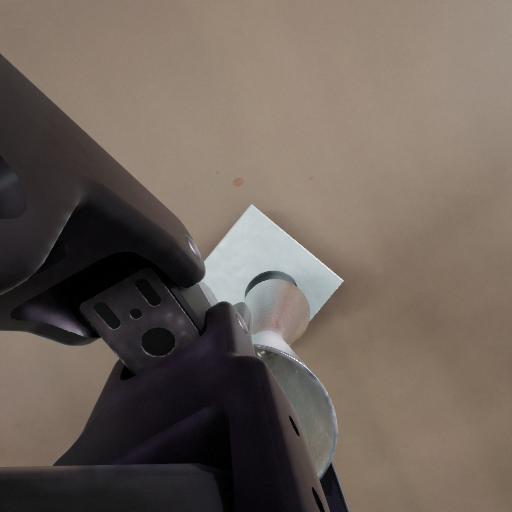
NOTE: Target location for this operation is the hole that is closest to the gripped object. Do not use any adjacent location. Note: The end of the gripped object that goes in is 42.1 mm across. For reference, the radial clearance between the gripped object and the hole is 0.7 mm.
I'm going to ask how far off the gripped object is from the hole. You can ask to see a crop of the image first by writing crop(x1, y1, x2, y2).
crop(210, 250, 350, 390)
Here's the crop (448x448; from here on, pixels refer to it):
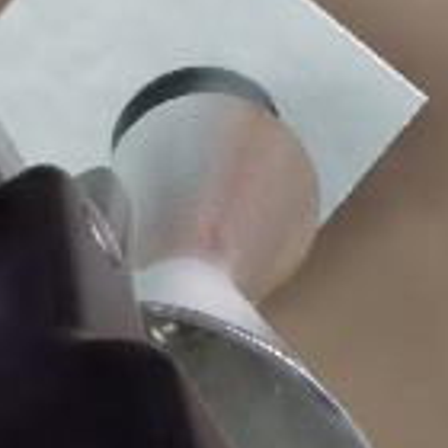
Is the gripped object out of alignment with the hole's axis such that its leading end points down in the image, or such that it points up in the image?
up
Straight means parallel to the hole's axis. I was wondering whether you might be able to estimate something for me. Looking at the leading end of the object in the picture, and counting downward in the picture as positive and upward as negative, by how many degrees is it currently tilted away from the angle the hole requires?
-4.3°
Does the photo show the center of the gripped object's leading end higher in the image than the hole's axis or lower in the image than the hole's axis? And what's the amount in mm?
1.7 mm lower
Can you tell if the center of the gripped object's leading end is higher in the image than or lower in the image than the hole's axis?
lower
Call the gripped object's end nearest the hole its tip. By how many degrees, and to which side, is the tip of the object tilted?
7.1° to the right
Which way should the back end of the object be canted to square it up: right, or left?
It should be canted right.
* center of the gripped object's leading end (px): (210, 199)
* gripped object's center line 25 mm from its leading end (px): (201, 239)
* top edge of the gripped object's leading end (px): (210, 92)
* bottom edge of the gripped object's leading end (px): (211, 304)
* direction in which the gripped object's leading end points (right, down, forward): [0.12, -0.10, 0.99]
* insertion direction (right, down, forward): [0.00, -0.03, 1.00]
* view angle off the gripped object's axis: 16.1°
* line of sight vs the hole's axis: 9.8°
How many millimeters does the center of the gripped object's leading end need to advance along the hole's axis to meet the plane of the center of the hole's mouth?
Hard to tell from nearly end-on: about 20 to 46 mm. A look from the side would settle it.
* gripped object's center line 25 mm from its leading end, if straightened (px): (219, 228)
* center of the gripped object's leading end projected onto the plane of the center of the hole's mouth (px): (201, 168)
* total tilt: 8.4°
